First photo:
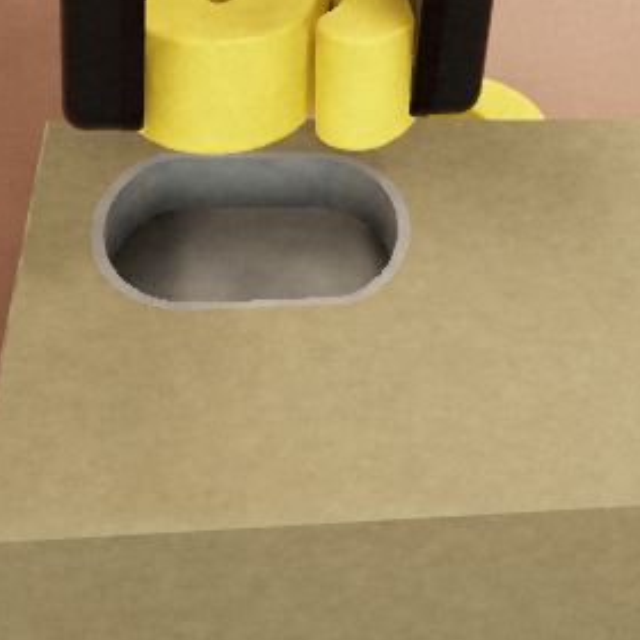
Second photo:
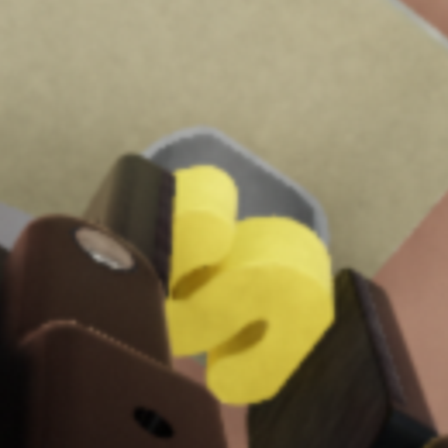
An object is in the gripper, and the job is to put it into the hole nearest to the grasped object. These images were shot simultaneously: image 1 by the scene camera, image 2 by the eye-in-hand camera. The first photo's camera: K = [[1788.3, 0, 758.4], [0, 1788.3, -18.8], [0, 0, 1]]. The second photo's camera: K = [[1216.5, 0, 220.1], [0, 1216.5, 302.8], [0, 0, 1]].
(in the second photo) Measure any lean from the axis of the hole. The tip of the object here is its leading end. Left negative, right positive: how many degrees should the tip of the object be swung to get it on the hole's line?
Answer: -5°
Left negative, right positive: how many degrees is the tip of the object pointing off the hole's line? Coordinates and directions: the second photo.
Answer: 5°
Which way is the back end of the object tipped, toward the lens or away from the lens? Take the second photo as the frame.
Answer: Away from the lens
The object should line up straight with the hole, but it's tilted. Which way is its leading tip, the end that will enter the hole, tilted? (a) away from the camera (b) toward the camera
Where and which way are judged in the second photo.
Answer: b
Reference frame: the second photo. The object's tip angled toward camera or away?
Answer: toward
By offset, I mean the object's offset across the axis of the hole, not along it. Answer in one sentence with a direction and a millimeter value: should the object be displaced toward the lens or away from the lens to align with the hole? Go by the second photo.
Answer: It should be displaced 2.7 mm away from the lens.
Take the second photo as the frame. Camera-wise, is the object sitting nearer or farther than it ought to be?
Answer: nearer
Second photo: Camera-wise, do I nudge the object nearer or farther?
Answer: farther
